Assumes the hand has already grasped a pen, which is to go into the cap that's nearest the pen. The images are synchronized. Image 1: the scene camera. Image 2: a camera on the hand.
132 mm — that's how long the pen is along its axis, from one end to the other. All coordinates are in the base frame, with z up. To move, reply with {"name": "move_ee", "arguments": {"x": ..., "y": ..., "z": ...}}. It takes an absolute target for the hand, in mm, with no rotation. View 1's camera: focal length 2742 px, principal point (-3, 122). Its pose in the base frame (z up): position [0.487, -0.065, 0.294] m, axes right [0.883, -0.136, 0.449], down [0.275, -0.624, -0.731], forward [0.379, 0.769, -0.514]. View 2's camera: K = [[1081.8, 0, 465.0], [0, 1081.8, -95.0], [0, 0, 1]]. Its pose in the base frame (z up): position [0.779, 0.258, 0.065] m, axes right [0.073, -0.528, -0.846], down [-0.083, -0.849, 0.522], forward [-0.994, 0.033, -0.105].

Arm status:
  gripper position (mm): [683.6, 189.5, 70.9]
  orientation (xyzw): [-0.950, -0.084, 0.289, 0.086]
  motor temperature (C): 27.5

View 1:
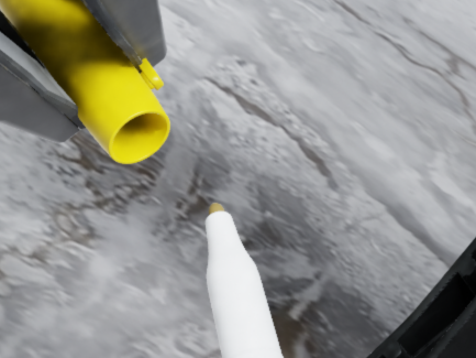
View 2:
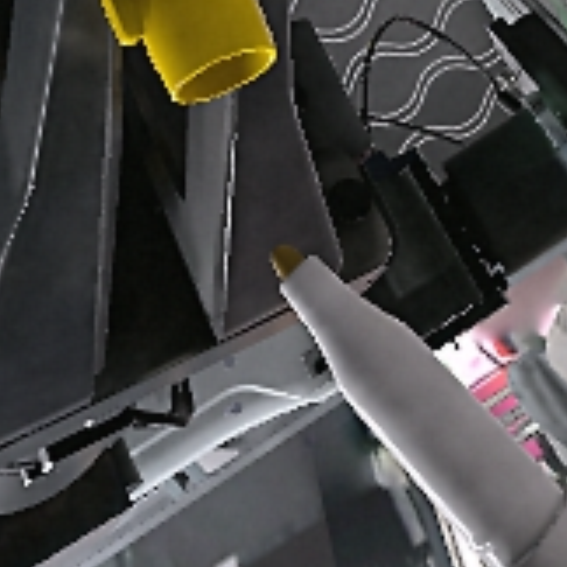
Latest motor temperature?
27.5 C

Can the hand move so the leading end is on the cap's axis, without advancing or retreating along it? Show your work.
Now at [683.6, 189.5, 70.9]
Move by [-3.0, -1.1, -1.6]
x: 683.6 - 3.0 = 680.6
y: 189.5 - 1.1 = 188.4
z: 70.9 - 1.6 = 69.3
Answer: {"name": "move_ee", "arguments": {"x": 680.6, "y": 188.4, "z": 69.3}}
